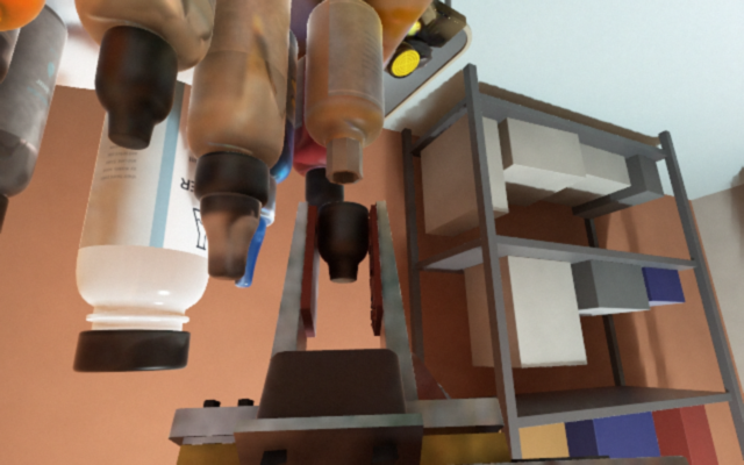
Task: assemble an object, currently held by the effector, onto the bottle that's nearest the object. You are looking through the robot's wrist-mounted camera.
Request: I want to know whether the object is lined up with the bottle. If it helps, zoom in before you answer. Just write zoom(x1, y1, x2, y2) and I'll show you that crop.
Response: zoom(250, 110, 450, 310)
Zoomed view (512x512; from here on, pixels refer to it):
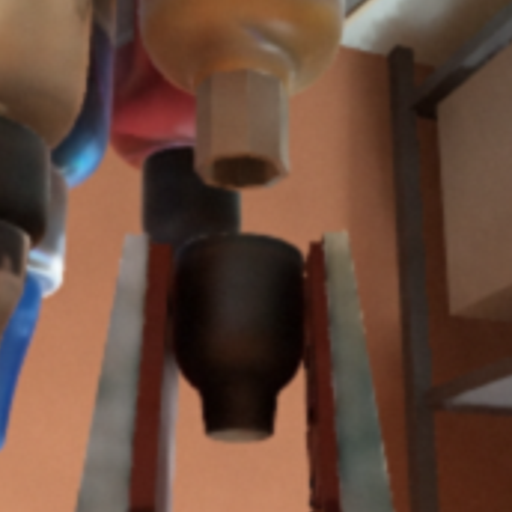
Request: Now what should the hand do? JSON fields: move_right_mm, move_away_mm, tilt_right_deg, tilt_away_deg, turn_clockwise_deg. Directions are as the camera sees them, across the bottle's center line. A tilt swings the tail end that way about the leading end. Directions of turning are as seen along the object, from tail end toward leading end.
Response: {"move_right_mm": 0.4, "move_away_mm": 4.9, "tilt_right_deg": 0, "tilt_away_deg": 3, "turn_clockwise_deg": 0}
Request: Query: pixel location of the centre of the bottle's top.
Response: (242, 172)
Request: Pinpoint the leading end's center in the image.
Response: (239, 257)
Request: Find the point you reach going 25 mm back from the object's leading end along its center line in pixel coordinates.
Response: (238, 421)
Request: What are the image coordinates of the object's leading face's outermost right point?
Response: (304, 258)
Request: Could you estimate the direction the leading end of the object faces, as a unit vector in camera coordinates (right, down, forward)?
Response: [-0.02, -0.94, 0.33]
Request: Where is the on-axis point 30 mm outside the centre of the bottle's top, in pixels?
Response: (242, 355)
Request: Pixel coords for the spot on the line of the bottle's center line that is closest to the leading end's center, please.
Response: (242, 268)
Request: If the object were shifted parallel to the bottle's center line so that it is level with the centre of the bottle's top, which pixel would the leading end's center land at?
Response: (239, 158)
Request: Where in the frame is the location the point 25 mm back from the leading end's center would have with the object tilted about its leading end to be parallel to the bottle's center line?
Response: (239, 423)
